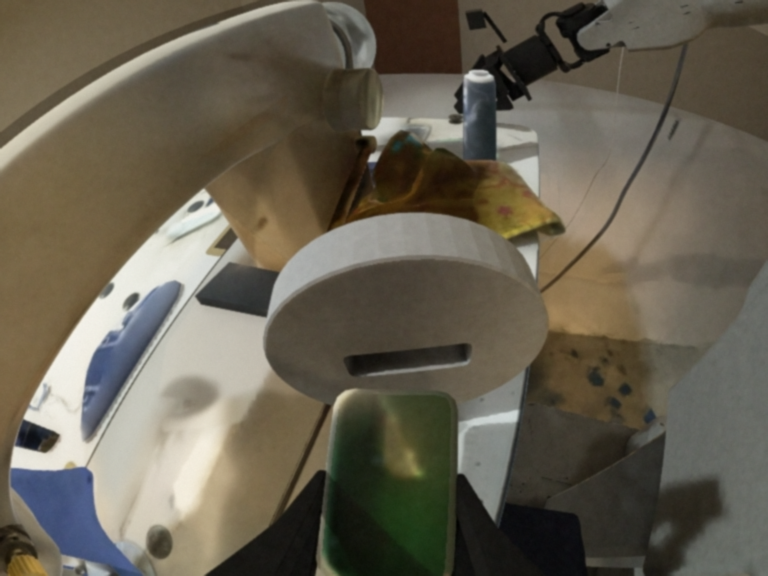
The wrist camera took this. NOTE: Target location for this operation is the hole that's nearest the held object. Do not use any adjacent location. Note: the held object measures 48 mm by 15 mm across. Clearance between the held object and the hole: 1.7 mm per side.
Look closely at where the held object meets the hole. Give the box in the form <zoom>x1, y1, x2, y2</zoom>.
<zoom>210, 226, 560, 576</zoom>
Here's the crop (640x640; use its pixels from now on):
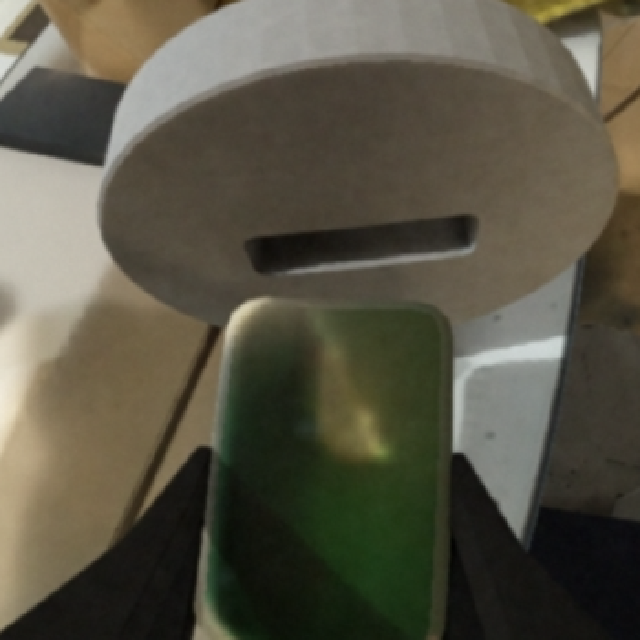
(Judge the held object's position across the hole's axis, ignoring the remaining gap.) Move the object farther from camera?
No
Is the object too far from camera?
Yes
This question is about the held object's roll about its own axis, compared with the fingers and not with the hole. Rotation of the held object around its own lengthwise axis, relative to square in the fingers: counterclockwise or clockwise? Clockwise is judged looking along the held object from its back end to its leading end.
Counterclockwise
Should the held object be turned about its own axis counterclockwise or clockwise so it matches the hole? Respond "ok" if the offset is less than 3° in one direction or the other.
ok
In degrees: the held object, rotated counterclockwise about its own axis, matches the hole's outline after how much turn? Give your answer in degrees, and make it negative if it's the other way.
-0.2
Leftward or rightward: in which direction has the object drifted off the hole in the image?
Leftward
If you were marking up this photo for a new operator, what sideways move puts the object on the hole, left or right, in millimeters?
Right, 5 mm
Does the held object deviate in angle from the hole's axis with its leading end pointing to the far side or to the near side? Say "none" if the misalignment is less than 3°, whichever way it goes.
Near side
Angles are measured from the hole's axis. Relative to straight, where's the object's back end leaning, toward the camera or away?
It's leaning away from the camera.
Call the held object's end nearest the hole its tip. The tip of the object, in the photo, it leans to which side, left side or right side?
right
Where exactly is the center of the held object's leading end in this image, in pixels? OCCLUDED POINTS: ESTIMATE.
[342, 305]
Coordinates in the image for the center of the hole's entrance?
[363, 248]
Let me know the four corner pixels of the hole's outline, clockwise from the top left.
[239, 238], [481, 212], [475, 254], [257, 277]
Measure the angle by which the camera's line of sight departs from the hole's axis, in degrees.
60.5°
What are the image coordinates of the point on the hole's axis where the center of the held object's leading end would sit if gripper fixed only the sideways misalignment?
[367, 295]
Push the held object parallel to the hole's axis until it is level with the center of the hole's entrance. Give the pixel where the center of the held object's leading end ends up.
[339, 259]
